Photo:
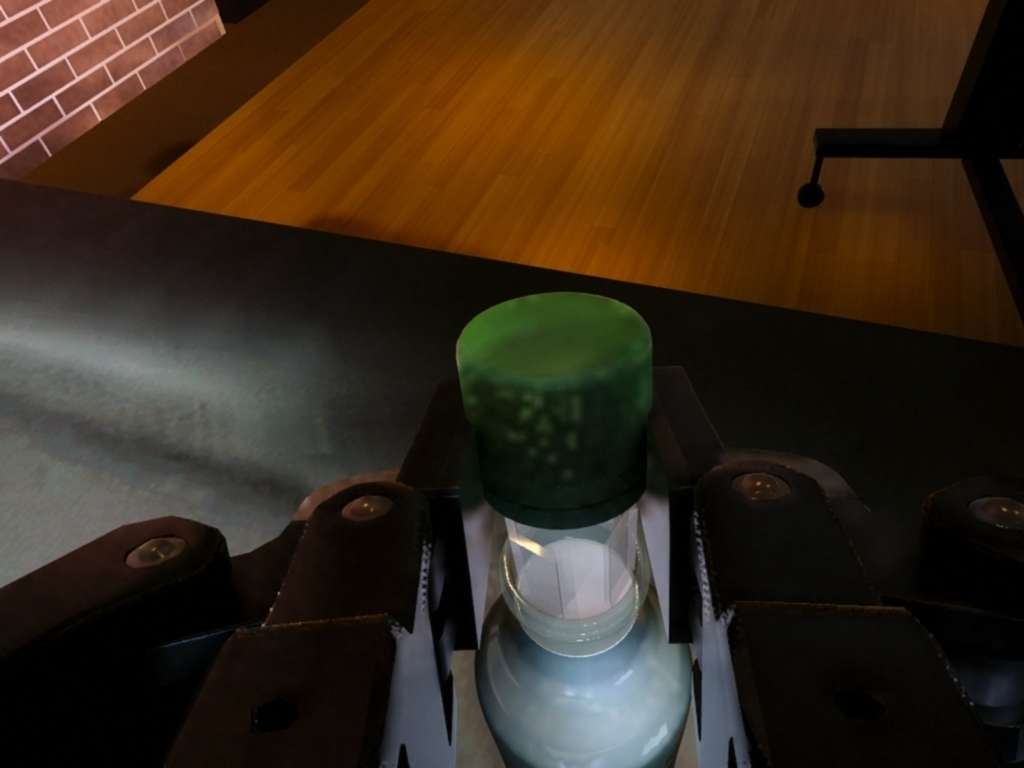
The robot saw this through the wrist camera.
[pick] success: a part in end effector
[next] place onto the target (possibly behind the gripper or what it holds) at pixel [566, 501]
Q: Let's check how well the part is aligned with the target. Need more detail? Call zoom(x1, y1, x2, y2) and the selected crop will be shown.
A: zoom(420, 270, 820, 670)
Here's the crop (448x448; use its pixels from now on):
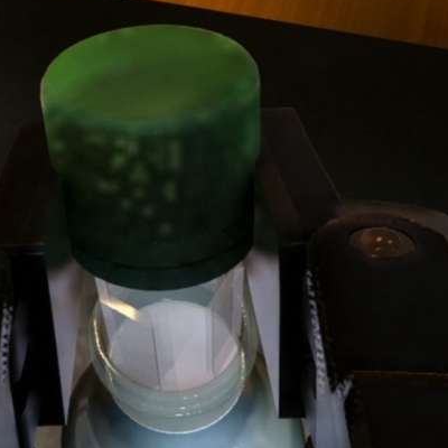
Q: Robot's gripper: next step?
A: Swing the part's top 16.7 degrees to the near side, pivoting on its lower end. Move the part 1.7 mm to the near side. Then slide it straight on.
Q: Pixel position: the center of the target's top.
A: (164, 258)
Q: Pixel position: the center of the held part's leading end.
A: (160, 224)
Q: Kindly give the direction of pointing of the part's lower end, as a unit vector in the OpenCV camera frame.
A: [0.10, 0.84, 0.53]
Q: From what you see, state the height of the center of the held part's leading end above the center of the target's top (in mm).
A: 5.6 mm
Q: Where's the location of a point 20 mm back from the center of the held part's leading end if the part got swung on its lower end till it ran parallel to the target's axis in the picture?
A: (151, 121)
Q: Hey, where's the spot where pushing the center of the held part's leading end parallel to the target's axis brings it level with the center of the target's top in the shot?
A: (162, 247)
